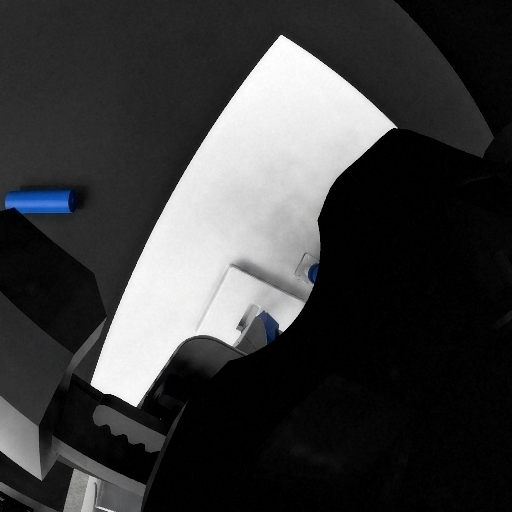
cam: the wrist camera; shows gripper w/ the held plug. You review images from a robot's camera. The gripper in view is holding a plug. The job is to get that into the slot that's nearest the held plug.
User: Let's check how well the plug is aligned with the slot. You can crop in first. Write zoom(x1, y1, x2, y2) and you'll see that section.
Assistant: zoom(210, 270, 310, 370)
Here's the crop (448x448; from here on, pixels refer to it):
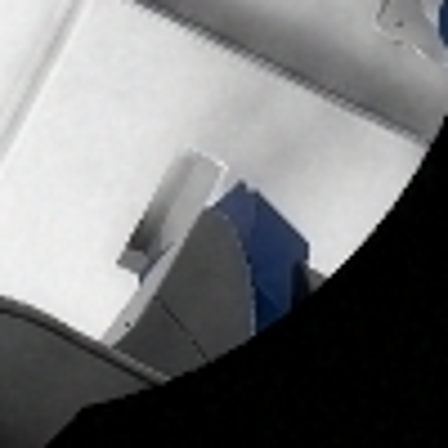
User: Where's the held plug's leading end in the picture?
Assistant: [206, 243]
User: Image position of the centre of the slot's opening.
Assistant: [171, 216]
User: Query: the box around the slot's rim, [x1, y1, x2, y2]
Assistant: [115, 145, 228, 283]
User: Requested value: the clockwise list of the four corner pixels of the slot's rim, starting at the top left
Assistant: [182, 145], [228, 166], [161, 283], [115, 264]
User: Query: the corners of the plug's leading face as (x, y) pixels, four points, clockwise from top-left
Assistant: [136, 274], [242, 179], [275, 212], [170, 305]
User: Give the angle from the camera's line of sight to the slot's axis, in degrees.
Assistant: 26
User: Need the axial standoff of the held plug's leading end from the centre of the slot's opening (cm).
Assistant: 1.45
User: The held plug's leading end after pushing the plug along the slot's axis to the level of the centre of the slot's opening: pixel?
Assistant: [178, 202]
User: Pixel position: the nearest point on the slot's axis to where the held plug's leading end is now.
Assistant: [198, 258]
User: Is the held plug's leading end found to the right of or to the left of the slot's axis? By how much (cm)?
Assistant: 0.09 cm right
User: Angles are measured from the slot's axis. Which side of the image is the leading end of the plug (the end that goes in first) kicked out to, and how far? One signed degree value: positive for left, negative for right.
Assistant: -8°
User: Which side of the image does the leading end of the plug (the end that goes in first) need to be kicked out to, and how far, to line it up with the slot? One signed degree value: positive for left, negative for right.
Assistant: 8°
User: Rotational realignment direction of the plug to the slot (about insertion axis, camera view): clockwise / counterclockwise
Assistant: counterclockwise
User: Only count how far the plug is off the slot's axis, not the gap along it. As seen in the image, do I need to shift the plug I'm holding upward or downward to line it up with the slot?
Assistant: downward
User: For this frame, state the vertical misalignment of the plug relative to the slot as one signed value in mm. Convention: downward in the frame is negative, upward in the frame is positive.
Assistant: +1.9 mm
